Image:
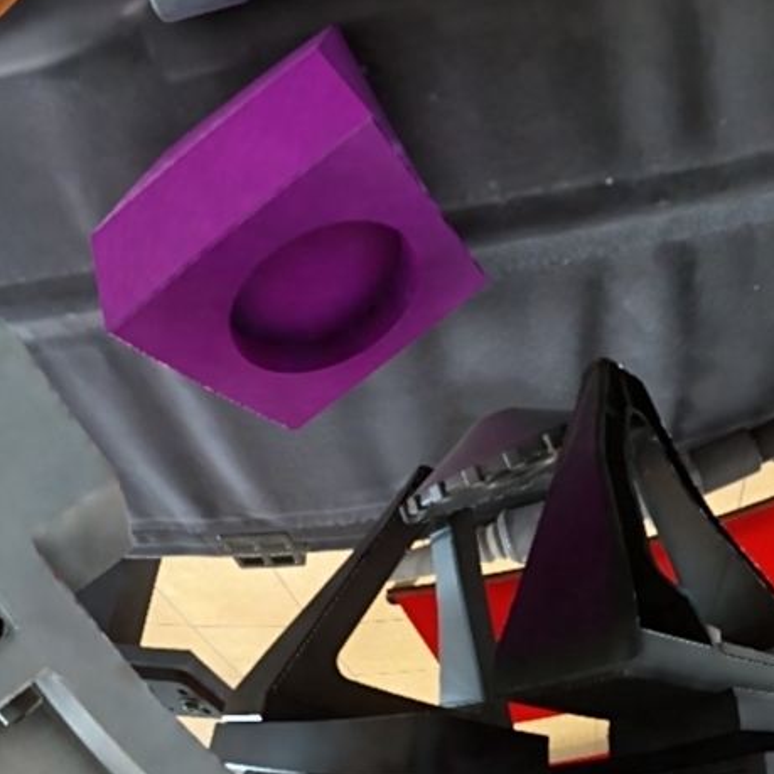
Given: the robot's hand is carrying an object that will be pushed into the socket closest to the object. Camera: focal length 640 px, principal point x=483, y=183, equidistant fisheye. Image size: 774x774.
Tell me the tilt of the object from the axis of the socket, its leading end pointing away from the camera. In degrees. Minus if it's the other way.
-12
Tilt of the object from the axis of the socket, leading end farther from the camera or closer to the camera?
closer
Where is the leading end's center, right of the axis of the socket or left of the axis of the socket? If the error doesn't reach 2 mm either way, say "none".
right
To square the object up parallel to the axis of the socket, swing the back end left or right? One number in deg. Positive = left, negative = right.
-11
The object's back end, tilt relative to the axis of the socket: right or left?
left
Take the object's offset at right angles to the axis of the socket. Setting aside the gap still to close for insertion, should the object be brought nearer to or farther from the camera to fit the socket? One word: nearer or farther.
nearer
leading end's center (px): x=495, y=417
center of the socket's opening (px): x=328, y=304
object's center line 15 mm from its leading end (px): x=522, y=478
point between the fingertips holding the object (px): x=519, y=432
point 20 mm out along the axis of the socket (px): x=369, y=374
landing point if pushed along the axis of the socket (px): x=428, y=324
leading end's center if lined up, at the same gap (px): x=394, y=415
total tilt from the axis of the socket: 16 degrees
